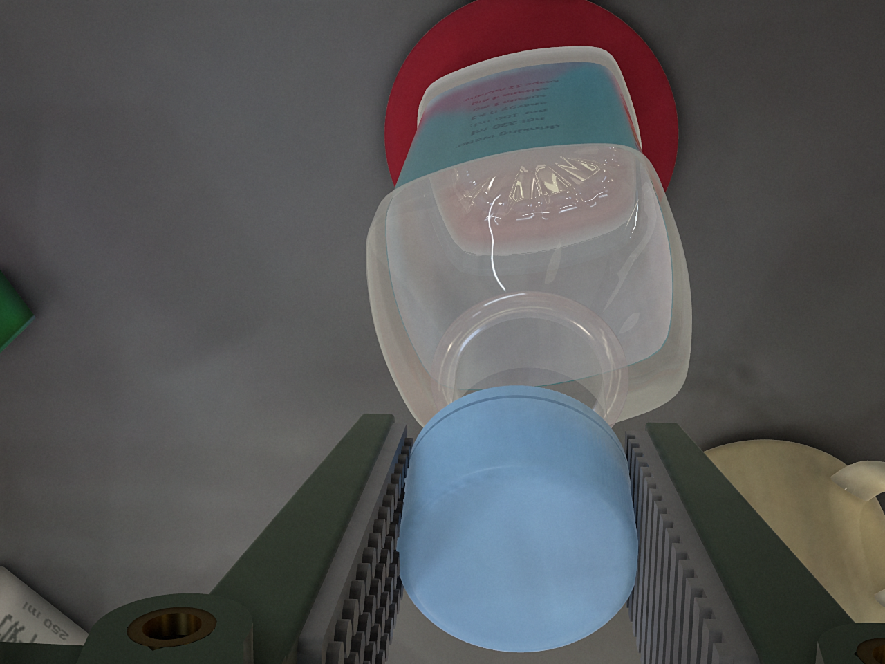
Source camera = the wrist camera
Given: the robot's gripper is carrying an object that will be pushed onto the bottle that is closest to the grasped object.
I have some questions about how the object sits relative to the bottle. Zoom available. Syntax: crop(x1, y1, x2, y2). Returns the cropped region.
crop(290, 130, 810, 650)
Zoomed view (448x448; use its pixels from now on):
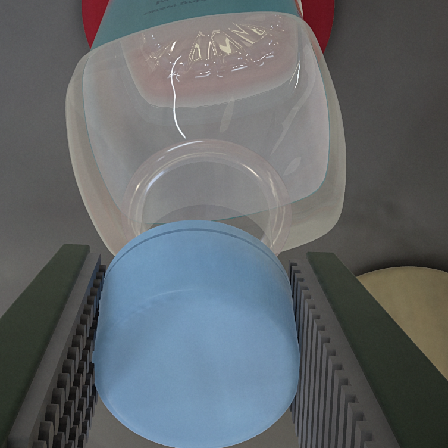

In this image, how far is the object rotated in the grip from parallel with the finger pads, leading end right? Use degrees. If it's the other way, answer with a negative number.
0

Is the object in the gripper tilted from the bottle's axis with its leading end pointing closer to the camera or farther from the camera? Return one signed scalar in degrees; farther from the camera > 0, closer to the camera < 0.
-1

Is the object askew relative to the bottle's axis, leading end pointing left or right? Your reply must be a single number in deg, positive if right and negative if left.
-1

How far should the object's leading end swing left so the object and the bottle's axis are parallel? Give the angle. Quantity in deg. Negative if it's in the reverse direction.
-1

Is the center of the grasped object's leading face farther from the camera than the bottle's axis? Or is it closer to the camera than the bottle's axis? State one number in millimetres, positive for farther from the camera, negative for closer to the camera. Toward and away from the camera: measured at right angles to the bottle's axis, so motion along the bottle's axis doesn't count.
-1.7
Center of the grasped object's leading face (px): [195, 300]
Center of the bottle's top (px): [205, 218]
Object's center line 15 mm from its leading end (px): [195, 359]
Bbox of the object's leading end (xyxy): [101, 218, 291, 374]
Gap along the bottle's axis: 30.4 mm
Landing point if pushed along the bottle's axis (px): [197, 211]
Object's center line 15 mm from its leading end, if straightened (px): [194, 357]
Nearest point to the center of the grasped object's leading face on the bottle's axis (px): [205, 308]
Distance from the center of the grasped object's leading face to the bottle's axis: 2.3 mm
